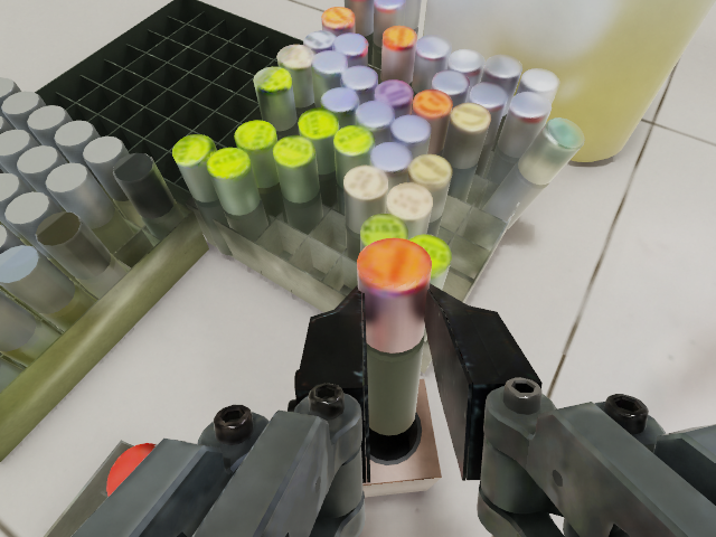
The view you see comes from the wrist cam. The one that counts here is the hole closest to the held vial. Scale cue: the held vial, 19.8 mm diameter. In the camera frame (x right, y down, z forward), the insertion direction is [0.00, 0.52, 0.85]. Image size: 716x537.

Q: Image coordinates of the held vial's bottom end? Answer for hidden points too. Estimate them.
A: (388, 412)
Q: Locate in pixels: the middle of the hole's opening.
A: (387, 428)
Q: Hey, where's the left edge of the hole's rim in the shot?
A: (357, 428)
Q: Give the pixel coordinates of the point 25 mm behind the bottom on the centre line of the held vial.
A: (390, 375)
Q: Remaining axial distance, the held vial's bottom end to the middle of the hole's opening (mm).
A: Can't tell exactly from nearly end-on: about 0 to 12 mm. A side view would settle it.
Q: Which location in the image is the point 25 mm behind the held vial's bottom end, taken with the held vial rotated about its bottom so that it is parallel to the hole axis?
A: (392, 393)
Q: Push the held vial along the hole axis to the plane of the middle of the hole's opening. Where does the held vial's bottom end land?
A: (387, 418)
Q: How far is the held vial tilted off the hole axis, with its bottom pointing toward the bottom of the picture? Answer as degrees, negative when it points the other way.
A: 15
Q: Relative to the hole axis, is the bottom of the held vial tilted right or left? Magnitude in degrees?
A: Right, 1 degree
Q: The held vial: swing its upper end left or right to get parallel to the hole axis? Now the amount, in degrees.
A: Right, 1 degree
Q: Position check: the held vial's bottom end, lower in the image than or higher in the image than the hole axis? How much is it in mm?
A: Higher, 4 mm
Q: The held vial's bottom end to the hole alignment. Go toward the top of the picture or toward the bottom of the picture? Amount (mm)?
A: Down, 4 mm
